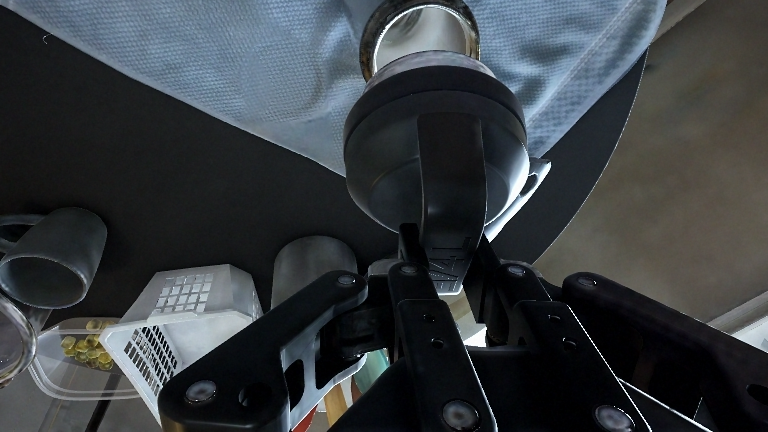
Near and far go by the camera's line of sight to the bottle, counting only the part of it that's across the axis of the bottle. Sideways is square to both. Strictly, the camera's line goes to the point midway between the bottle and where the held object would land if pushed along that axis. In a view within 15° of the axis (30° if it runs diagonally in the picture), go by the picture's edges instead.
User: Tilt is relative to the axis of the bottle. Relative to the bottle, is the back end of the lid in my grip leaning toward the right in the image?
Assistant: No
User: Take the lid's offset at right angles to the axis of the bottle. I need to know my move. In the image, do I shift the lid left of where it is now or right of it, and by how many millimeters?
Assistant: Right of it, 12.7 mm
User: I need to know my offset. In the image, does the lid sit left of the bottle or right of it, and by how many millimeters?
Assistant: Left of it, 12.7 mm
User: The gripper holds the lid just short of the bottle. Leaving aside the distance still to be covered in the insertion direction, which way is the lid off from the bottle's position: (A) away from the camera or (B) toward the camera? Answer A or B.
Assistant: B
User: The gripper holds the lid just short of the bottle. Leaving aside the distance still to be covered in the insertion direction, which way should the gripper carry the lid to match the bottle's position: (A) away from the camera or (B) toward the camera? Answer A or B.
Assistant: A
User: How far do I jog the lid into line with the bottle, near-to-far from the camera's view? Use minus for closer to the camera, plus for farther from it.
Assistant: +20.1 mm
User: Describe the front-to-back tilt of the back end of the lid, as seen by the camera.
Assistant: Leaning away from the camera
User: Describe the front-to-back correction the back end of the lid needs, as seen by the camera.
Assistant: Leaning toward the camera
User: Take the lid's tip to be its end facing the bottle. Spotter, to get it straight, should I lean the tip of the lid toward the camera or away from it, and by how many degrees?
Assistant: Away from the camera, 9°
